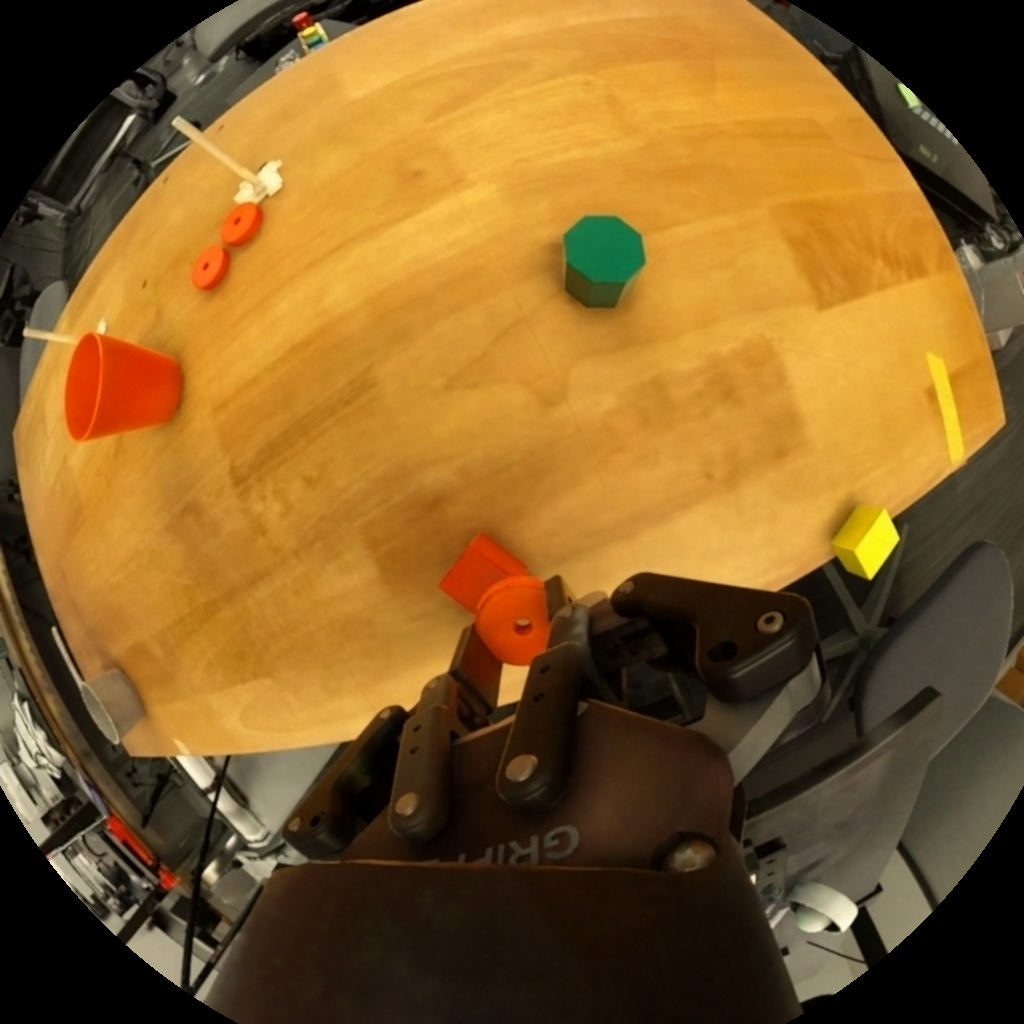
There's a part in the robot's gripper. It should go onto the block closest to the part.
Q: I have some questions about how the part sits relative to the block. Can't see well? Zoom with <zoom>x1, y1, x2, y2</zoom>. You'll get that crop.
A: <zoom>360, 500, 620, 760</zoom>
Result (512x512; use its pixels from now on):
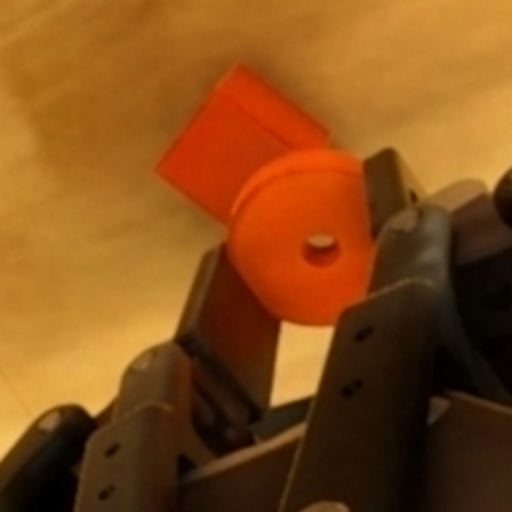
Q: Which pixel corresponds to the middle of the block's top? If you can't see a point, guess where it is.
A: [235, 171]
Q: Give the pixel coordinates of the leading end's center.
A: [318, 230]
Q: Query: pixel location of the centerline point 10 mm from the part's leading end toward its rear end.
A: [318, 252]
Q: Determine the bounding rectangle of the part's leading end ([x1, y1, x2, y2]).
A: [231, 148, 406, 305]
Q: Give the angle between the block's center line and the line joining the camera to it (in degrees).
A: 23
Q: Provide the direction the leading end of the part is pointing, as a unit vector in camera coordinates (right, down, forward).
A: [0.03, -0.18, 0.98]
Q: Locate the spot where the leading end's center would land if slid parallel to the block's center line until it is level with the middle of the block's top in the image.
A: [327, 185]
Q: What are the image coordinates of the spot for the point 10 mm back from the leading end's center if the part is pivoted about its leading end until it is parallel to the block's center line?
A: [314, 251]
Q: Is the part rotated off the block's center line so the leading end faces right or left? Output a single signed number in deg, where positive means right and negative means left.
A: -4
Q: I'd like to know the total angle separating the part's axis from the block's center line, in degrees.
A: 4
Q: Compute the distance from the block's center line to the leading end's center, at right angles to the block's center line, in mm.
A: 23
